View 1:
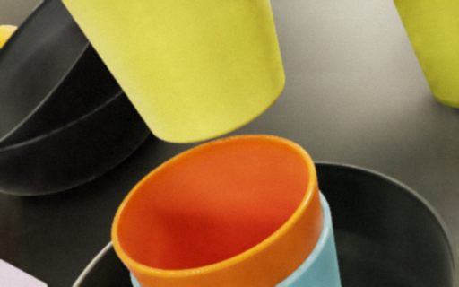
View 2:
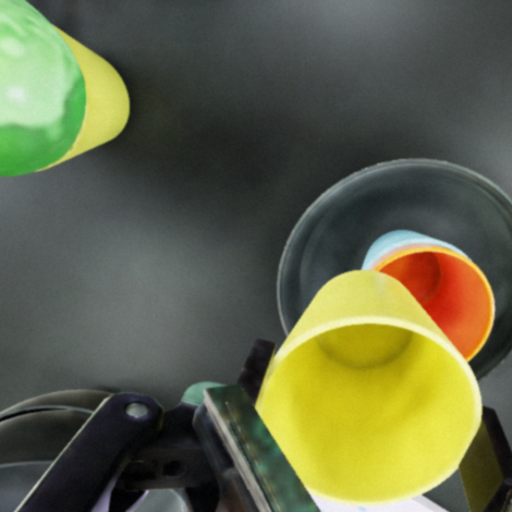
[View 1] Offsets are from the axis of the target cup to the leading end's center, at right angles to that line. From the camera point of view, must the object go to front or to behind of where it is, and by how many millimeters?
To front, 31.1 mm
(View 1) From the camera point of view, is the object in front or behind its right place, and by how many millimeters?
Behind, 31.1 mm
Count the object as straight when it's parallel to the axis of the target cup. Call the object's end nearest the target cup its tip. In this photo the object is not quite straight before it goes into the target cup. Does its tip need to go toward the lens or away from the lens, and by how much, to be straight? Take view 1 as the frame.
Away from the lens, 2°
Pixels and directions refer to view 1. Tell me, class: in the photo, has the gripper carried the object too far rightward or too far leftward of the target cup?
It has carried it too far rightward.
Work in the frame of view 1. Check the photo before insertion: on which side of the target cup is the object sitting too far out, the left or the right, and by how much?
The right, 15.7 mm
